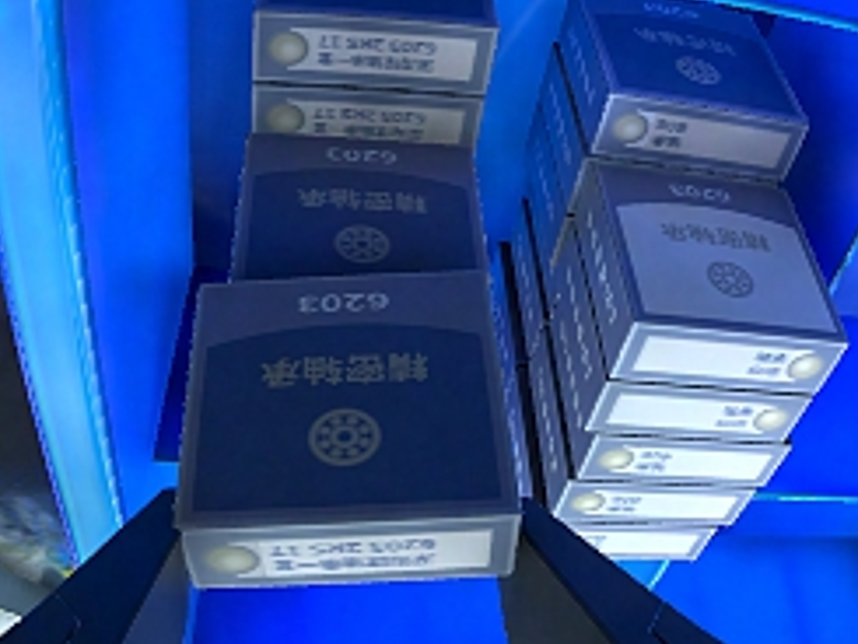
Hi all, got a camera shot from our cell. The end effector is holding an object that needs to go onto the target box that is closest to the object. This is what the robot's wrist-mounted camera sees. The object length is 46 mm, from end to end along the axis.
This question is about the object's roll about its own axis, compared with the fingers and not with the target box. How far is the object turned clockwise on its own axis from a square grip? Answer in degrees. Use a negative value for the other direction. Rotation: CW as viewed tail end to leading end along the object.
-7
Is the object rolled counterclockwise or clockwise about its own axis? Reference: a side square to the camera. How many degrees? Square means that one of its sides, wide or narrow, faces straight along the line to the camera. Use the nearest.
Counterclockwise, 3°
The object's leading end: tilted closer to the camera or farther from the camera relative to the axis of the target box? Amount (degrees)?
Farther, 1°
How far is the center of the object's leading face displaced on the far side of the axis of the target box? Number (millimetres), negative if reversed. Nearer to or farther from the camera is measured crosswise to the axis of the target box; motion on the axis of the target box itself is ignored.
+2.0
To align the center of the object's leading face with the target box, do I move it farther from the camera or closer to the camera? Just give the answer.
Closer
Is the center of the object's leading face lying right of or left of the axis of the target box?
Left
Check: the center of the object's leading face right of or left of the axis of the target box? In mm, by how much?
Left, 4.3 mm
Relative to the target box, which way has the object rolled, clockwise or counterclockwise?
Counterclockwise
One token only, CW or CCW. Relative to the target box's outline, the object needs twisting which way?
CW
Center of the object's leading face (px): [345, 310]
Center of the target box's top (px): [367, 113]
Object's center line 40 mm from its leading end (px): [348, 520]
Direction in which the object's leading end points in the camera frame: [-0.05, -0.79, 0.61]
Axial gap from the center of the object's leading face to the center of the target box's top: 51.5 mm
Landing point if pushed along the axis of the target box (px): [345, 121]
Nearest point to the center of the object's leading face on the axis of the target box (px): [372, 301]
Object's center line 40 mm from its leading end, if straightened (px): [346, 523]
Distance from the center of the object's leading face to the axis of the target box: 4.8 mm
